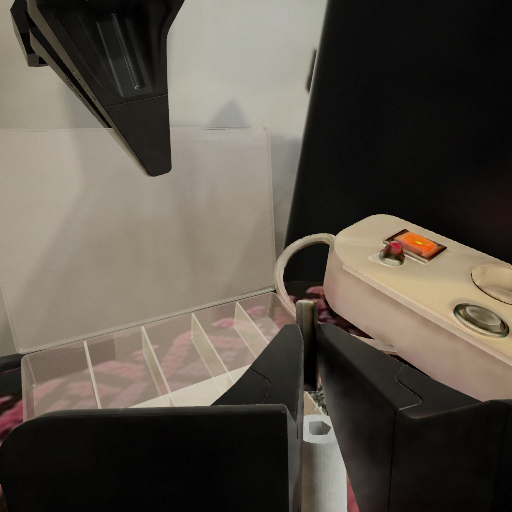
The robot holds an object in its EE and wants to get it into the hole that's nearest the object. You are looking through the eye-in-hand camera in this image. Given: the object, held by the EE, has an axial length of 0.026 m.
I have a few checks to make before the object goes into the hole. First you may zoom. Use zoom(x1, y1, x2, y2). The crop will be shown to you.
zoom(210, 270, 430, 490)
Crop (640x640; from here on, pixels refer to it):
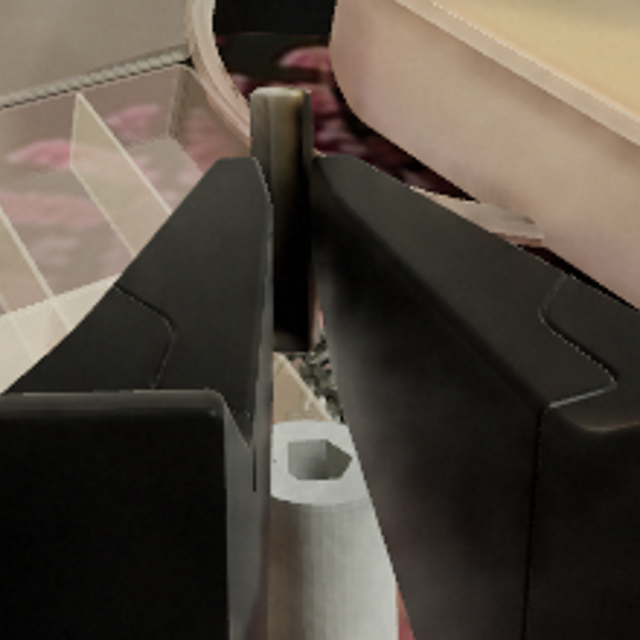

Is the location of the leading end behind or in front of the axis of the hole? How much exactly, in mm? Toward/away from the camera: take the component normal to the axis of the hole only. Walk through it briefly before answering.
Leading end at [289, 345], hole at [313, 459]
Gap along the axis ≈ 11.2 mm
Pushed straight in, it lands at [292, 450]
Its miss has a component of 8.7 px away from the viewer
Scale that way ≈ 5.38 px/mm
Offset = 8.7 / 5.38 = 1.6 mm
Answer: 1.6 mm behind
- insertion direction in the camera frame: [0.04, 1.00, 0.09]
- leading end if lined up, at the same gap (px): [309, 352]
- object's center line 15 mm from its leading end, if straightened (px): [284, 201]
